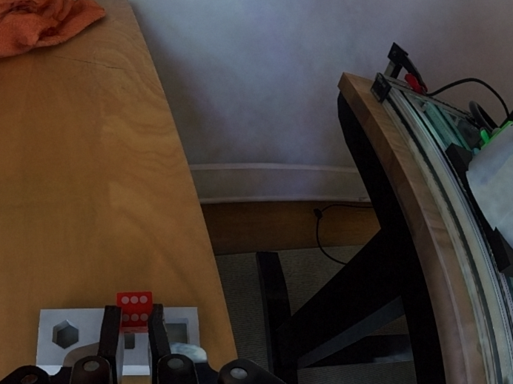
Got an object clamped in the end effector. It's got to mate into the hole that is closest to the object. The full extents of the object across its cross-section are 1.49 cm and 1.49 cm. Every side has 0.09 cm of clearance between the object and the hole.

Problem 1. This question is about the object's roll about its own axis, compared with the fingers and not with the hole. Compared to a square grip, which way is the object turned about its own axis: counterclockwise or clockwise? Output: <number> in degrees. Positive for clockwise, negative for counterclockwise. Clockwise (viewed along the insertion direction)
0
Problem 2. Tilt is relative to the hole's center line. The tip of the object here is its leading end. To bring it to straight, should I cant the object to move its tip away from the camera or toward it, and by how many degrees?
Tip toward the camera, 5°
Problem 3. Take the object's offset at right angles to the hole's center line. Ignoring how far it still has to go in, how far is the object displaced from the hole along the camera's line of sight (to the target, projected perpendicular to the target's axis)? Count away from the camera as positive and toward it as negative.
-2.4 mm
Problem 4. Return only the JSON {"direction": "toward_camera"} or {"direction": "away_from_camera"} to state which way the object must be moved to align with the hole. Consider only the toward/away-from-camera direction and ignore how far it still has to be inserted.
{"direction": "away_from_camera"}
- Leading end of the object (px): (135, 317)
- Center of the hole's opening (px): (118, 333)
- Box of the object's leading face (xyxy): [119, 301, 153, 334]
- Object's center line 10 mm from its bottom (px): (135, 311)
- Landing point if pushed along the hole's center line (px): (137, 334)
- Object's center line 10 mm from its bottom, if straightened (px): (135, 309)
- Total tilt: 6°
